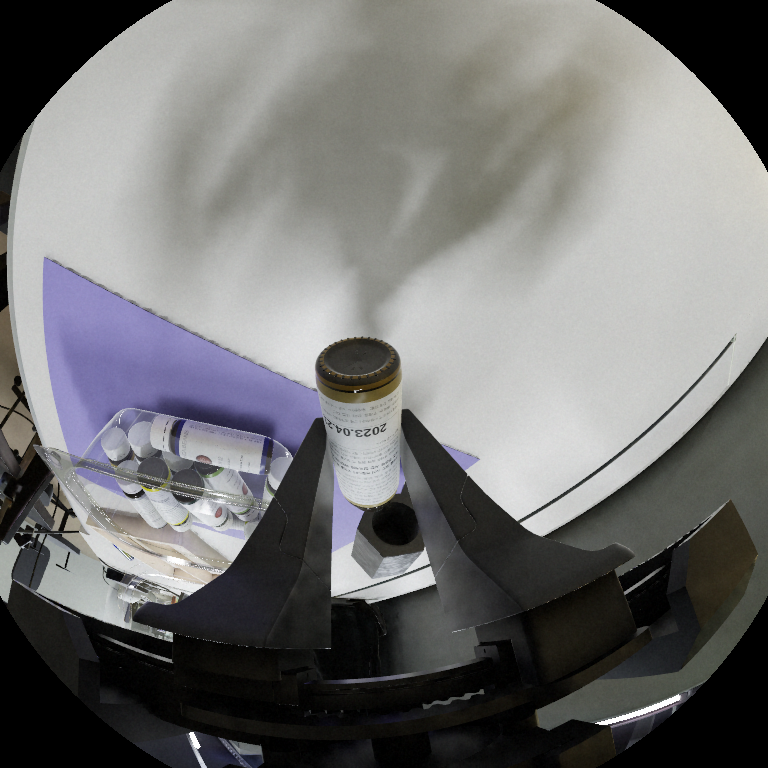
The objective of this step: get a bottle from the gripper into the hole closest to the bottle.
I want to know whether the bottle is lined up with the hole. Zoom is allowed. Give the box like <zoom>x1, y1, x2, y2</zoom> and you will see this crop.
<zoom>260, 310, 590, 640</zoom>
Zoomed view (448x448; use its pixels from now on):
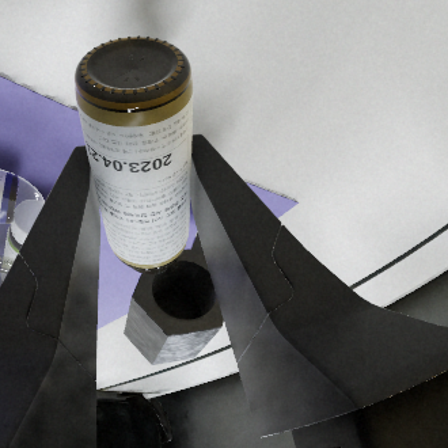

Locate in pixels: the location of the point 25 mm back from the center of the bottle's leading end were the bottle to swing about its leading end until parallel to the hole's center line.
(161, 207)

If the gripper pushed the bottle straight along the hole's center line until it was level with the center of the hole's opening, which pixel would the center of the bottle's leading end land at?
(140, 291)

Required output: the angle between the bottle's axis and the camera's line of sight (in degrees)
30.6

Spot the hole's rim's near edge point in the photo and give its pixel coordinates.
(175, 317)

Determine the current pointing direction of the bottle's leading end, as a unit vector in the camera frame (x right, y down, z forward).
[0.02, 0.78, 0.62]

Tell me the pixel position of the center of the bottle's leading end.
(150, 252)

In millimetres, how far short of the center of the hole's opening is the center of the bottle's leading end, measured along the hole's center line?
33 mm

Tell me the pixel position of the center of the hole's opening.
(185, 289)

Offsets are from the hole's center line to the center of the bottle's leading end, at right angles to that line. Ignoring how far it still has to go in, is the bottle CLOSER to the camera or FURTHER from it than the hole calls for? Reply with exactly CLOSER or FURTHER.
CLOSER

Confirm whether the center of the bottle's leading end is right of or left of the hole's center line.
Left

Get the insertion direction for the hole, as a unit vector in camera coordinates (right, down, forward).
[-0.15, 0.75, 0.64]
